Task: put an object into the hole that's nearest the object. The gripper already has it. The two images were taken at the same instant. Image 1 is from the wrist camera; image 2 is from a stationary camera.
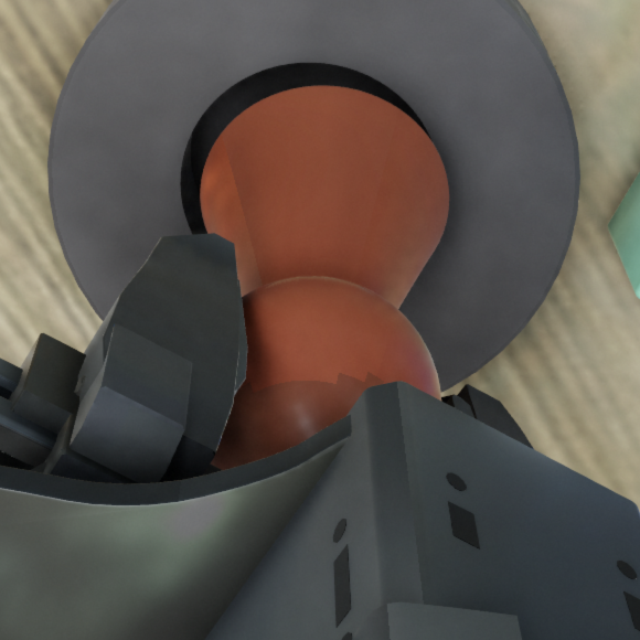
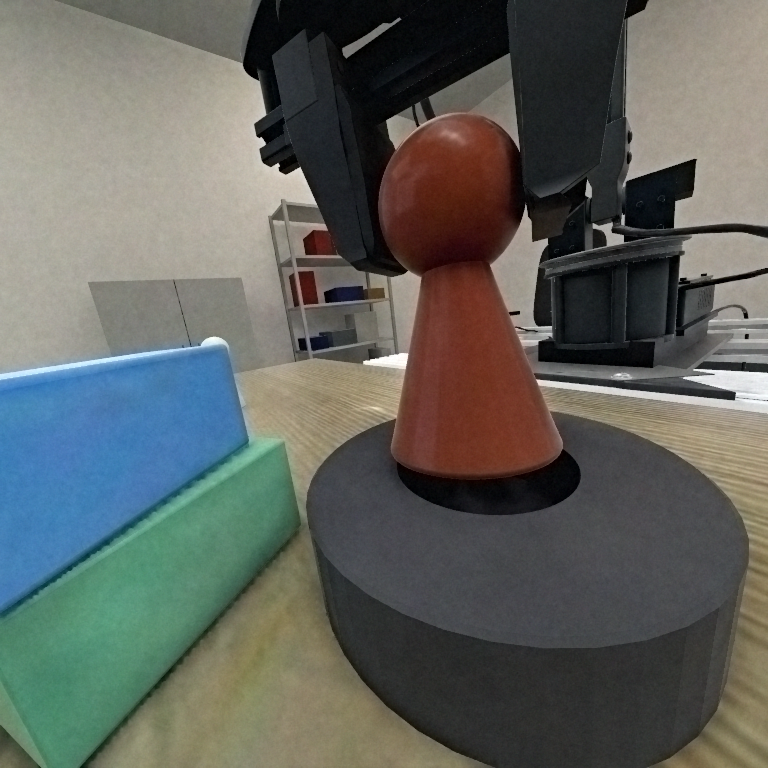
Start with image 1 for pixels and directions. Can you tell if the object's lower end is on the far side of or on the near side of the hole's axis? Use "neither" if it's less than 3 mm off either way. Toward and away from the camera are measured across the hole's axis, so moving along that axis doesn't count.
neither
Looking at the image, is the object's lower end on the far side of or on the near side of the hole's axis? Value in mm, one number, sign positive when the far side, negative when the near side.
-0.5
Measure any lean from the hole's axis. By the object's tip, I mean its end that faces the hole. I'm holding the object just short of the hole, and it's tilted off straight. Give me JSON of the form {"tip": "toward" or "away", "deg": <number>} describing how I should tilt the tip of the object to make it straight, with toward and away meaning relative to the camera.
{"tip": "away", "deg": 6}
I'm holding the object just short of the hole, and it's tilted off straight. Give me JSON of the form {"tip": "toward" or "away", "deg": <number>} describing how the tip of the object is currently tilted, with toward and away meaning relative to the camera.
{"tip": "toward", "deg": 6}
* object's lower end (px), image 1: [324, 195]
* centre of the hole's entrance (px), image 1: [309, 187]
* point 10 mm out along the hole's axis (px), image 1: [307, 210]
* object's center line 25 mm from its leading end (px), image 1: [319, 275]
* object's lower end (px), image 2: [470, 446]
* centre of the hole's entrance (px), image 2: [480, 459]
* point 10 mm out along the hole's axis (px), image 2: [478, 422]
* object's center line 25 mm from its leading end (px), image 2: [461, 346]
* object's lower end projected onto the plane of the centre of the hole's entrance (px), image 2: [471, 461]
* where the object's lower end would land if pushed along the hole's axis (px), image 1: [324, 186]
